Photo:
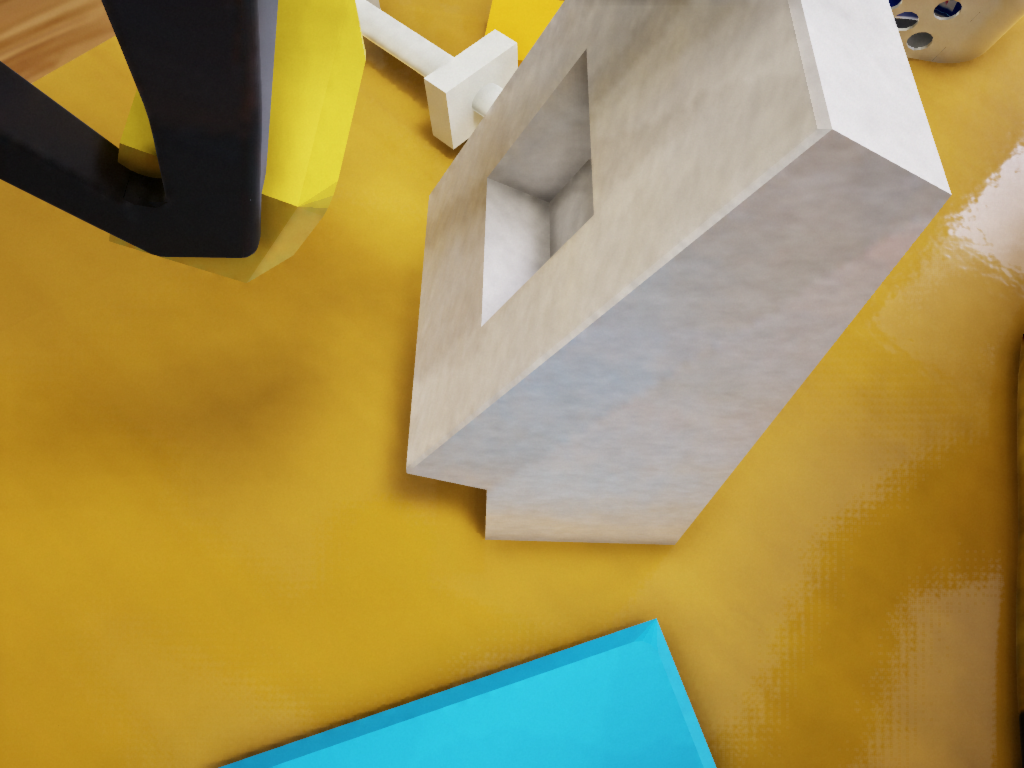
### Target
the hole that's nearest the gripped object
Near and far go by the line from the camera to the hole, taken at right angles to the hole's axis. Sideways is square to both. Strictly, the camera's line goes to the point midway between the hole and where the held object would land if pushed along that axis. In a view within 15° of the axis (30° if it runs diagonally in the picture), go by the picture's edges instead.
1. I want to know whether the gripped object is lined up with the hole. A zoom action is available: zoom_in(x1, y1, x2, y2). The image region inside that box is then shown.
zoom_in(80, 0, 670, 590)
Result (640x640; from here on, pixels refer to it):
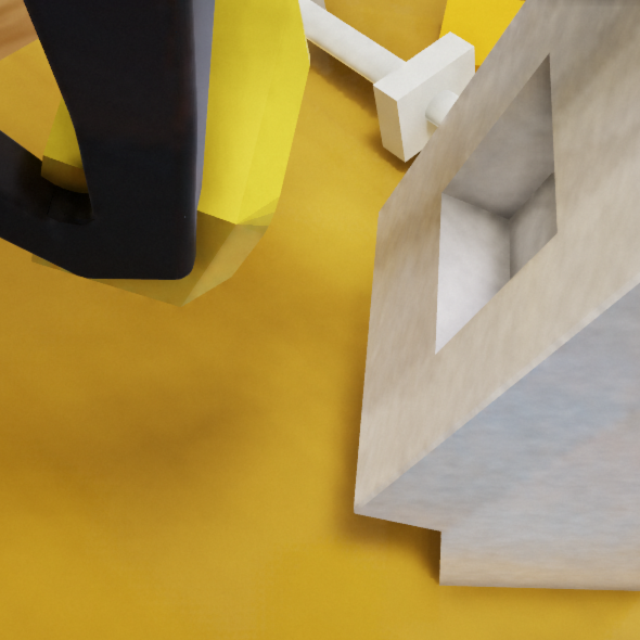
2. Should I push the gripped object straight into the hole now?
No. Turn the gripped object 14° counterclockwise, as seen from its back end. Shift the gripped object 6.6 mm toward the top of the picture and 6.9 mm to the far side. Then push it straight in.
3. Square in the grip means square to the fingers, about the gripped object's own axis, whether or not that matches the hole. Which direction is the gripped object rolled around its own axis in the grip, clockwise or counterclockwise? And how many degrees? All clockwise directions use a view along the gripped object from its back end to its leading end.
clockwise, 11°
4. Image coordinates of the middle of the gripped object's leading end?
[266, 172]
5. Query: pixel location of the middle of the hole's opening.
[490, 209]
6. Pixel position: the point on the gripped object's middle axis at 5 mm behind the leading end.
[229, 158]
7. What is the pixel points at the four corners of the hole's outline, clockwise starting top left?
[549, 52], [557, 232], [435, 354], [441, 192]
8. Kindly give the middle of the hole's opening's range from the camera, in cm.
13.6 cm
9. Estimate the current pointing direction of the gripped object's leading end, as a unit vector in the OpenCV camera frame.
[0.86, 0.25, 0.43]
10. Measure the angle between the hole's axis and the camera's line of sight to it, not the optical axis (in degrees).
68°
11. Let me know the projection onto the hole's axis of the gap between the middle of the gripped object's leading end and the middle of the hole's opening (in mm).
34.9 mm
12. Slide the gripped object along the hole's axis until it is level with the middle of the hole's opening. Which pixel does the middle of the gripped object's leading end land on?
[490, 256]
